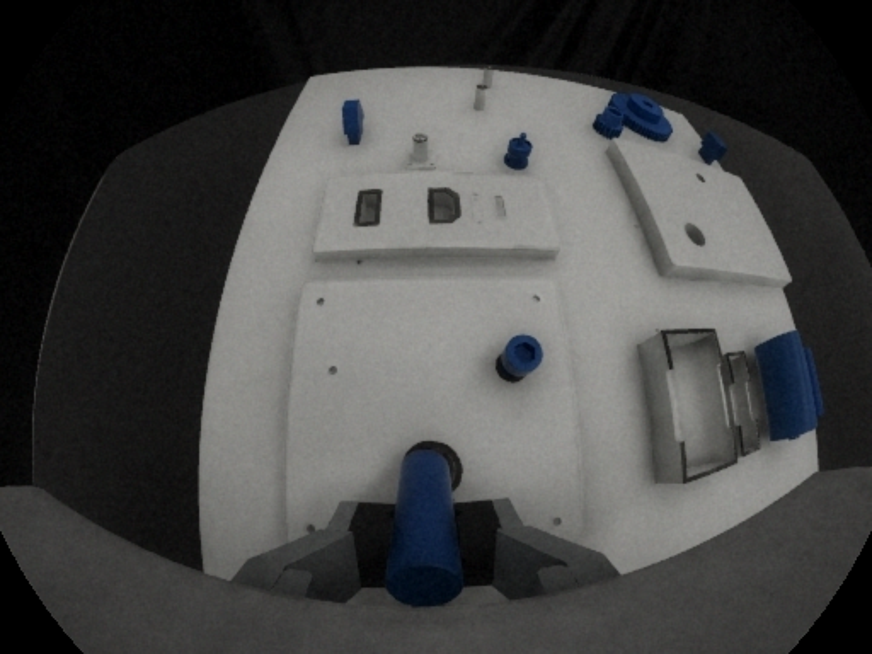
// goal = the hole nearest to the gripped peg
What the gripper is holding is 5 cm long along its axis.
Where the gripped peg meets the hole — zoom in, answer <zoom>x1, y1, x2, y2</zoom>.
<zoom>290, 310, 580, 600</zoom>
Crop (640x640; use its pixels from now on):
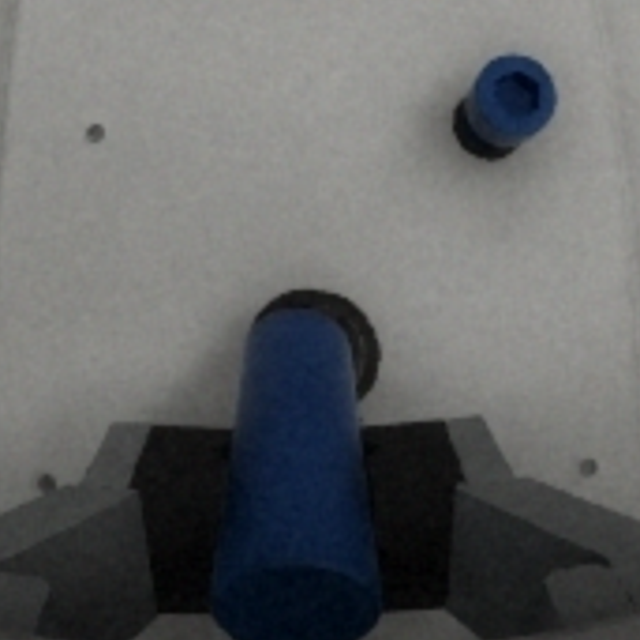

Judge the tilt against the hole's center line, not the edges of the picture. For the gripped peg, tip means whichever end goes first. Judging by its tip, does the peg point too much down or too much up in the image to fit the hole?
up

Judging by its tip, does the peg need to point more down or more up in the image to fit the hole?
down
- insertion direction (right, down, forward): [-0.03, 0.37, 0.93]
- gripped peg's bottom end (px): (296, 352)
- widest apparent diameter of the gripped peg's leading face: 108 px
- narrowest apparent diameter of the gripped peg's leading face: 89 px
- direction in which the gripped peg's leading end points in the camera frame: [-0.03, -0.12, 0.99]

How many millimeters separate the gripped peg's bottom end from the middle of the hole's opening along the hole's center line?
Can't tell exactly from nearly end-on: roughly 0 to 12 mm. A side view would settle it.
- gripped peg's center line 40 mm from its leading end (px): (296, 544)
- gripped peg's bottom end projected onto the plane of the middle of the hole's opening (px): (296, 350)
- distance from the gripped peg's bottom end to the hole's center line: 3 mm
